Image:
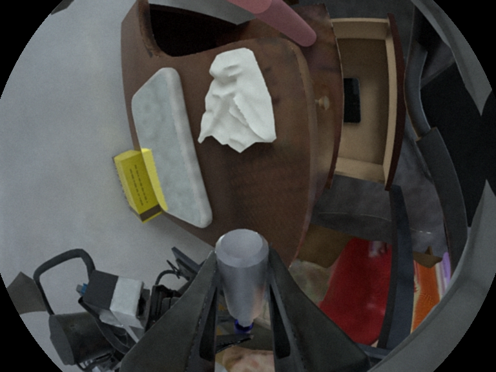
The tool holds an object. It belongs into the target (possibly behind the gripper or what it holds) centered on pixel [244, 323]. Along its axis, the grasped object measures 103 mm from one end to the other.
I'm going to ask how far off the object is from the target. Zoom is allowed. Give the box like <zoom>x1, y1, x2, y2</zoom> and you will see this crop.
<zoom>190, 260, 290, 360</zoom>
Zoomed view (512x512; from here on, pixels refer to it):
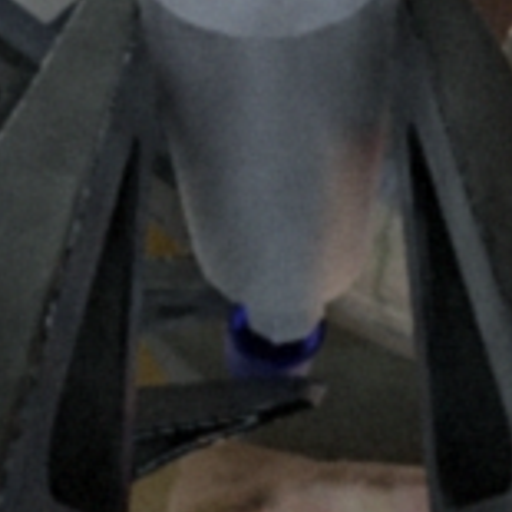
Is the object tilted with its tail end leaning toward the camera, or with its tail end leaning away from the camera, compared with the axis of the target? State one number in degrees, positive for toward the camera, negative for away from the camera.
-2
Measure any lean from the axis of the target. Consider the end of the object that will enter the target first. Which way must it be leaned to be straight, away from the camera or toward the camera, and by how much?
Away from the camera, 2°
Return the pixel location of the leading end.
[283, 308]
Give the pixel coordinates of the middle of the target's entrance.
[277, 325]
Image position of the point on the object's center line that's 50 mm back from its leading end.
[275, 181]
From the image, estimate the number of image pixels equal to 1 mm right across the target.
5.5
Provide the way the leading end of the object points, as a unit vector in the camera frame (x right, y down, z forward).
[0.01, 0.89, 0.45]
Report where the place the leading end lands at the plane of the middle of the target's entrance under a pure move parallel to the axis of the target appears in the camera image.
[278, 323]
